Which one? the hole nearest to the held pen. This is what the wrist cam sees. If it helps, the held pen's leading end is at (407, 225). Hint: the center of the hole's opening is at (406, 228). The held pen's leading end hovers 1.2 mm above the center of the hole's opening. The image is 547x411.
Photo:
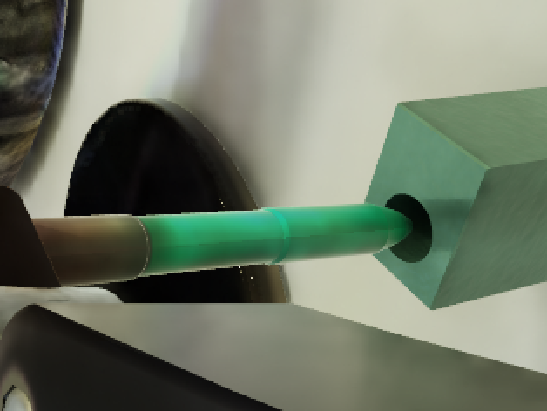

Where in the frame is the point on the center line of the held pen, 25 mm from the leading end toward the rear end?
(329, 231)
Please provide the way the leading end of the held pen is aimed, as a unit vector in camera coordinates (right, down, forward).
[0.78, 0.03, 0.63]
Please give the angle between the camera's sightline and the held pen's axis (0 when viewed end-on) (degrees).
34°
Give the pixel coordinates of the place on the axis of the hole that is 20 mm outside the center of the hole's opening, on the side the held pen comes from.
(330, 242)
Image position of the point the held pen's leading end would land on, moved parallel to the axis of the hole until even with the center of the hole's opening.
(411, 224)
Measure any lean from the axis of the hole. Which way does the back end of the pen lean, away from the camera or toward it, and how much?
Toward the camera, 13 degrees.
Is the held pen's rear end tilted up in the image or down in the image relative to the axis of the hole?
Up
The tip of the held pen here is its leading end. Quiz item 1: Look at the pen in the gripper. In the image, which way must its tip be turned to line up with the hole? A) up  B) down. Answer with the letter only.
A
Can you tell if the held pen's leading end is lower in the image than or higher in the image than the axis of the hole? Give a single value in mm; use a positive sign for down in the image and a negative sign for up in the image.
-1
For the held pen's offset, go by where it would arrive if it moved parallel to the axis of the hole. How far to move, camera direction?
2 mm away from the camera.
